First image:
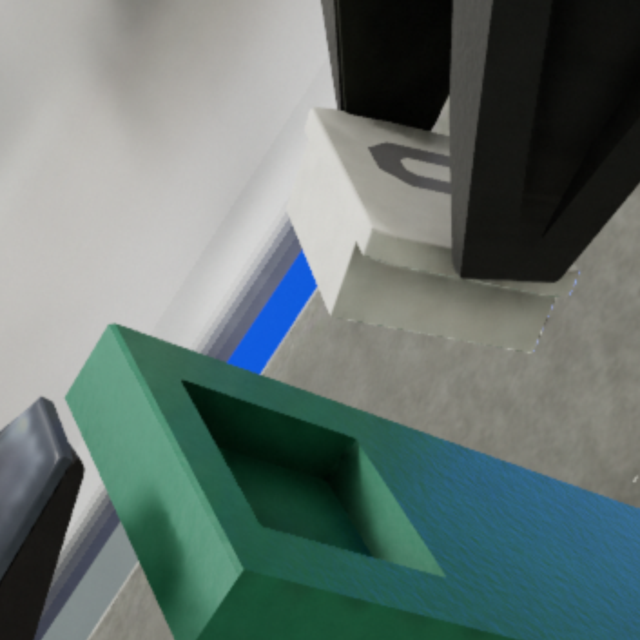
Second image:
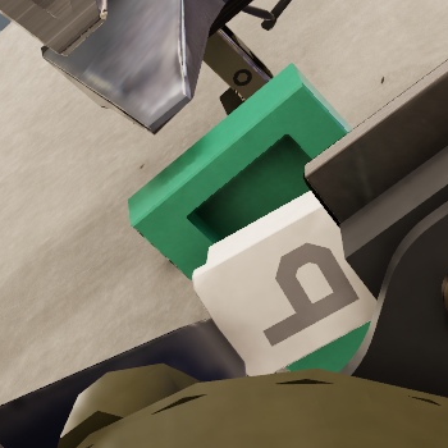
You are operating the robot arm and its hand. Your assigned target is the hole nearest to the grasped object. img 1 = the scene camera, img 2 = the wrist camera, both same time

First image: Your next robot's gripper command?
Swing the grasped object's back end 12° right and 9° away from the camera, pivoting on its leading end. Turn it 10° counterclockwise, as seen from its back end. Move the grasped object 3.5 mm right. Then slide it straight in.
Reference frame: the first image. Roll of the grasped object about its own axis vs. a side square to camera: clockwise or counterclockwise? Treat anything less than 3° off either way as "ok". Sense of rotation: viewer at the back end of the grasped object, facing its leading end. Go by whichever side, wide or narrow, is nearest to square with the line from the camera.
counterclockwise
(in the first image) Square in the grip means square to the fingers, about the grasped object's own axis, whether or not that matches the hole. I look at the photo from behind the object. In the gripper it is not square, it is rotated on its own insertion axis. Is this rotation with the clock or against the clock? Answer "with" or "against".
with
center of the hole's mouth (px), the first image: (312, 477)
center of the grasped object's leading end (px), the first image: (405, 280)
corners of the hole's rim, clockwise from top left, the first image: (179, 378), (355, 438), (447, 578), (260, 525)
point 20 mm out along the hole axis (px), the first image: (412, 330)
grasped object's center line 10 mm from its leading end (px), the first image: (437, 193)
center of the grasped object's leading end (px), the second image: (294, 267)
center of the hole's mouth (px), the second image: (276, 215)
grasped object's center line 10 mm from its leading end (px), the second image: (296, 288)
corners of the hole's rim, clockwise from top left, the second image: (185, 217), (287, 132), (364, 213), (265, 293)
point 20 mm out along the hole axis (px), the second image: (295, 270)
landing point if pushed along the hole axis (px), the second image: (271, 200)
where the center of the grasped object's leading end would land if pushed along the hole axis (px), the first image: (284, 462)
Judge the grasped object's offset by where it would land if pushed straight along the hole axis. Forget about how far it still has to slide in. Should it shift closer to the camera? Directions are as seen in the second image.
No
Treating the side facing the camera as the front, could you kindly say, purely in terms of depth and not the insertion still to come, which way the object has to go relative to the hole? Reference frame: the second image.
Toward the back
